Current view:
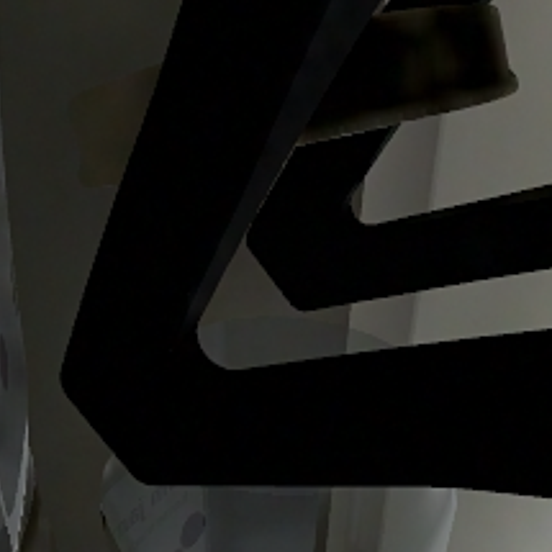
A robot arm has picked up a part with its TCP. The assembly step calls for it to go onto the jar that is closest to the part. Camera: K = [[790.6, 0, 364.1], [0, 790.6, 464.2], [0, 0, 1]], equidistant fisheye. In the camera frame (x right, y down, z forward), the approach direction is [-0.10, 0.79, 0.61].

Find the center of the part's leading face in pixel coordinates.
[297, 127]
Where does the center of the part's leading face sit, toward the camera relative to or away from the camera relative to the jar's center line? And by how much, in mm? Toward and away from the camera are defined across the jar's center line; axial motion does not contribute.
Away, 0.3 mm
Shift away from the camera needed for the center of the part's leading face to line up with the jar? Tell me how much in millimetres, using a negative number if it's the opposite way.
-0.3
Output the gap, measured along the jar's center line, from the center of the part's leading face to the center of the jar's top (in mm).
34.0 mm
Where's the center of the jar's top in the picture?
[284, 390]
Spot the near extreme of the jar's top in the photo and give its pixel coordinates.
[279, 495]
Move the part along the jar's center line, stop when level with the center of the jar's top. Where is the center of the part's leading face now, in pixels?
[280, 389]
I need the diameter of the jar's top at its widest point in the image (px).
320 px
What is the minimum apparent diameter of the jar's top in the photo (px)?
178 px
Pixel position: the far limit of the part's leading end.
[306, 113]
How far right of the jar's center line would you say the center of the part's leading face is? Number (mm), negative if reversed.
-0.4
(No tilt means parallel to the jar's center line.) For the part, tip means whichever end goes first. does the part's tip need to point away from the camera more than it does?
yes
